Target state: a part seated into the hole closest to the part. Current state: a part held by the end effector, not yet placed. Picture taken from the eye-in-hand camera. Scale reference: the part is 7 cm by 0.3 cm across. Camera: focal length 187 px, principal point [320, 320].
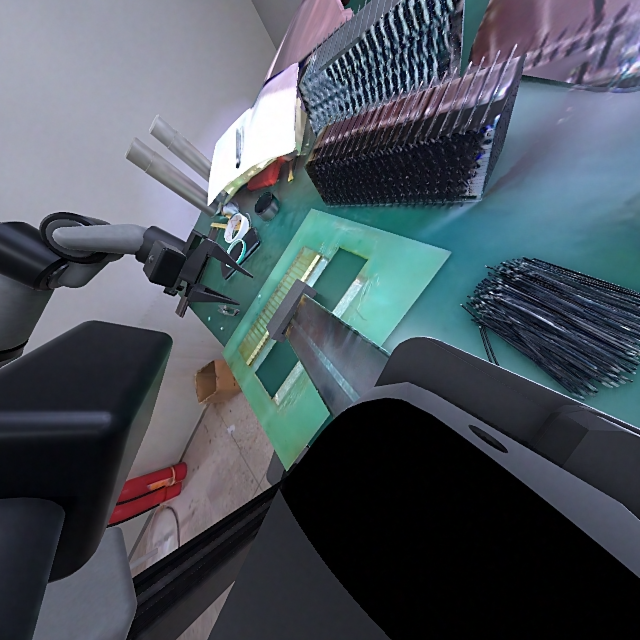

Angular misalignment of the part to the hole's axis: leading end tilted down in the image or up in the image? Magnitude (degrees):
Down, 1°
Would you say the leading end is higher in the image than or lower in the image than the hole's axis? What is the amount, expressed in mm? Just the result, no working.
Higher, 2 mm
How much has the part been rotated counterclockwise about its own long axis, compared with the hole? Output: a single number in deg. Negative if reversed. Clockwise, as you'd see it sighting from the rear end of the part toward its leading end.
10
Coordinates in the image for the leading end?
[294, 314]
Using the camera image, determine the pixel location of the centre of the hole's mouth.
[294, 315]
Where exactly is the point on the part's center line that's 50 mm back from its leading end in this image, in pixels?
[305, 327]
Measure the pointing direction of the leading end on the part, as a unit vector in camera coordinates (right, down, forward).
[-0.40, -0.35, 0.85]
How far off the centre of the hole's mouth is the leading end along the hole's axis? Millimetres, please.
Unclear at this size: about 0 to 22 mm. A closer look would settle it.
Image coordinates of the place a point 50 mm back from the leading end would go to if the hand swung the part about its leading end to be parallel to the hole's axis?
[306, 328]
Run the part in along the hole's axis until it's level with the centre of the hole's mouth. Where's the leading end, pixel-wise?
[294, 314]
